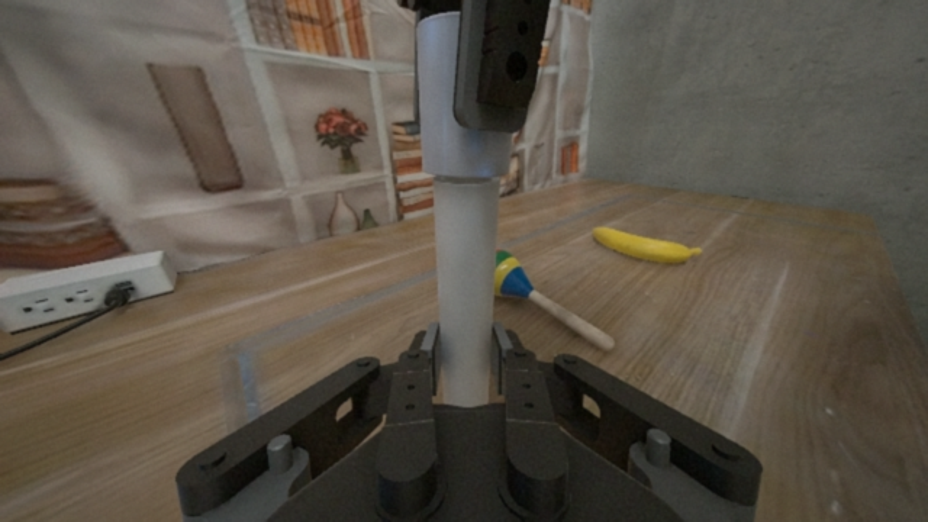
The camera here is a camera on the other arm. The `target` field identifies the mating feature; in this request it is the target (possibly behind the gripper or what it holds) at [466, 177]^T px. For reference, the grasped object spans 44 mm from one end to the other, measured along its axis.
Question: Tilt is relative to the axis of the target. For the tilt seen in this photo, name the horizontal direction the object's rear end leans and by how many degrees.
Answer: Right, 2°
